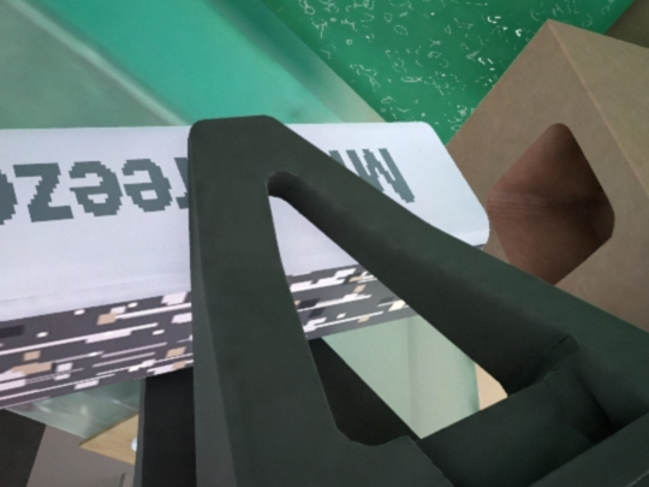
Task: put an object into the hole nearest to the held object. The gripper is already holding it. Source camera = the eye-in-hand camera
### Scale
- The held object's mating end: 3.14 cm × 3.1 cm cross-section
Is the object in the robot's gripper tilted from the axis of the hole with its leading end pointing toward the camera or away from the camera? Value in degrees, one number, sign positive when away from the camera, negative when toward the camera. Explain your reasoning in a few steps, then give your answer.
If it were straight, the object would be seen about 54° from end-on
It's seen about 51° from end-on
Its rear end leans 54 - 51 = 3° toward the camera, so its leading end points away from the camera
Answer: 3

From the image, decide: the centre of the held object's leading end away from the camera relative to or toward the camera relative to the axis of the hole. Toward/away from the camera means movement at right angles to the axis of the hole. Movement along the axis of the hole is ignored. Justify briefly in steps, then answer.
Leading end at (422, 219), hole at (544, 211)
Gap along the axis ≈ 35.3 mm
Pushed straight in, it lands at (545, 228)
Its miss has a component of 2.0 px toward the camera
Scale that way ≈ 3.13 px/mm
Offset = 2.0 / 3.13 = 0.6 mm
Answer: Toward

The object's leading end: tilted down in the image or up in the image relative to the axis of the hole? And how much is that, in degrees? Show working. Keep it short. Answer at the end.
Leading end at (422, 219)
50 mm back along its center line: (186, 249)
If it were straight, that would be at (179, 202)
The difference has a component of 45.1 px down in the image
At about 6.04 px/mm, that's 45.1 / 6.04 = 7.5 mm
Its rear end leans asin(7.5 / 50) = 9° that way, so its leading end points up in the image
Answer: Up, 9 degrees

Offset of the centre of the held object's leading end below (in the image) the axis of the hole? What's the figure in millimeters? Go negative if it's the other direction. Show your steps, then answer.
Leading end at (422, 219), hole at (544, 211)
Gap along the axis ≈ 35.3 mm
Pushed straight in, it lands at (545, 228)
Its miss has a component of 16.6 px down in the image
Scale that way ≈ 4.28 px/mm
Offset = 16.6 / 4.28 = 3.9 mm
Answer: 3.9

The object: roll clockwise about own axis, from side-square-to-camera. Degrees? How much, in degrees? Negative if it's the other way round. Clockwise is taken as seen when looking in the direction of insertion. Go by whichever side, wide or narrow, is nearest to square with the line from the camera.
-34

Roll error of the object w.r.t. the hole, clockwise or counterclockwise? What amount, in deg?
Counterclockwise, 3 degrees

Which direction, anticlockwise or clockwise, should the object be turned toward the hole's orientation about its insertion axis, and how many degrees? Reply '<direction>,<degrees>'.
clockwise,3
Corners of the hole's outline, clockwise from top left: (561, 113), (624, 228), (528, 307), (481, 198)
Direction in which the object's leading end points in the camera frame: [0.81, -0.11, 0.58]
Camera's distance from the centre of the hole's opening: 16.7 cm
